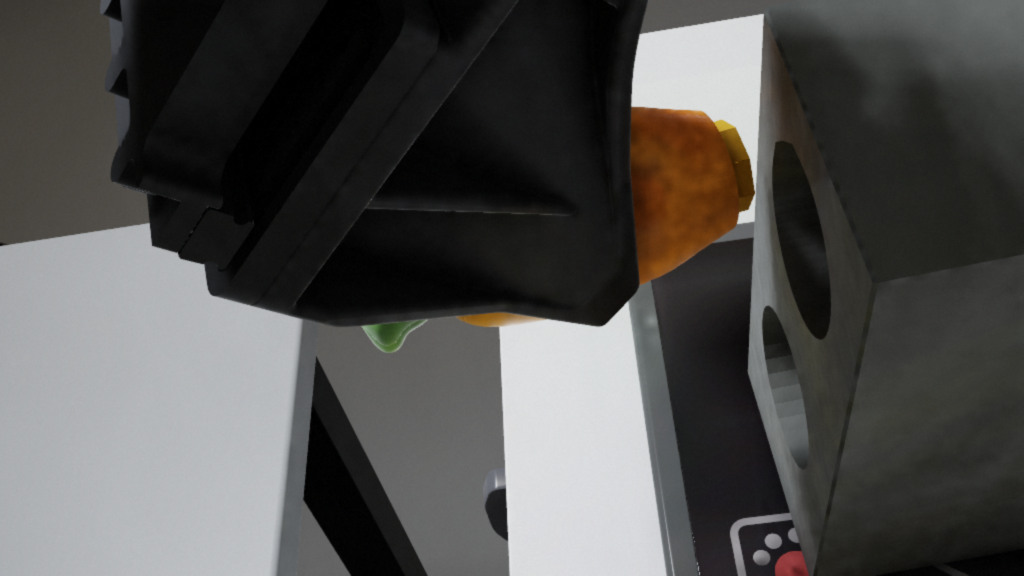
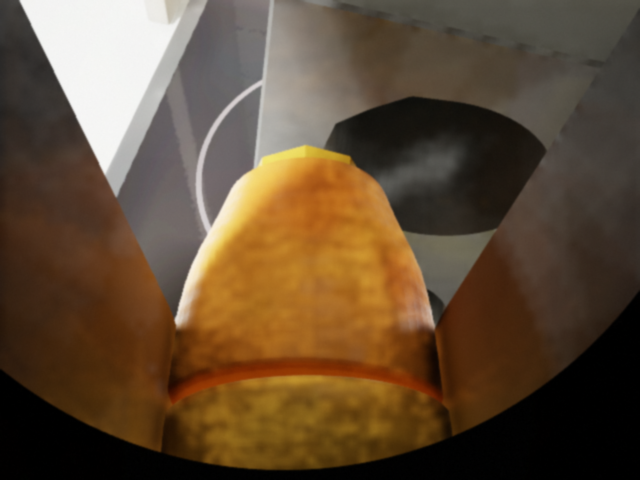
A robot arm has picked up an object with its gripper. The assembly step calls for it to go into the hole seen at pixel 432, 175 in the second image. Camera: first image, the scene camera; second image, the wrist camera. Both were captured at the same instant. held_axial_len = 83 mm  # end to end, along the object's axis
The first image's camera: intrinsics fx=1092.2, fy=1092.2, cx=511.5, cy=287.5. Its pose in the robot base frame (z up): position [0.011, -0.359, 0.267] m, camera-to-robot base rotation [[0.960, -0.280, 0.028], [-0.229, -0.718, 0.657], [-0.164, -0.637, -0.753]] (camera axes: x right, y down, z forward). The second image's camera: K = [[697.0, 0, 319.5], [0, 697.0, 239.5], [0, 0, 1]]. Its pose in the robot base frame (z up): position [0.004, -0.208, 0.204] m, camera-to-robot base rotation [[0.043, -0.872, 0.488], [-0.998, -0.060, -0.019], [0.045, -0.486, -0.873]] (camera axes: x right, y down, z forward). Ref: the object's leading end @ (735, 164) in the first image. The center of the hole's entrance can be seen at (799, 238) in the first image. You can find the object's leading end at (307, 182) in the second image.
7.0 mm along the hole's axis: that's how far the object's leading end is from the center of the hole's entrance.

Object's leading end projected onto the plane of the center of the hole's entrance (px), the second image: (314, 147)

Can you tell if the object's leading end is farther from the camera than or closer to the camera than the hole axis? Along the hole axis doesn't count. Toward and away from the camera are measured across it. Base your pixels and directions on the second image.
Closer
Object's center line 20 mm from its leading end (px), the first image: (641, 190)
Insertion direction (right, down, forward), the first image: [0.98, -0.19, -0.05]

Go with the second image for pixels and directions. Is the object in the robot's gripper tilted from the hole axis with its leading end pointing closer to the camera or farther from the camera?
Farther
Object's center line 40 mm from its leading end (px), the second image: (302, 428)
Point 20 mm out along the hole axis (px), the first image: (695, 259)
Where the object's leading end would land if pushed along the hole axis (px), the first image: (770, 157)
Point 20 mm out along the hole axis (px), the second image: (421, 281)

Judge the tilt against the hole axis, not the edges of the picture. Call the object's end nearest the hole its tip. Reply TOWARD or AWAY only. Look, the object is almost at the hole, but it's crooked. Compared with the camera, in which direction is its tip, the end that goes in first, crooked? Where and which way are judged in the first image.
AWAY

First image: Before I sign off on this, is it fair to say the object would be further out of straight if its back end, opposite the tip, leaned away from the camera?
No
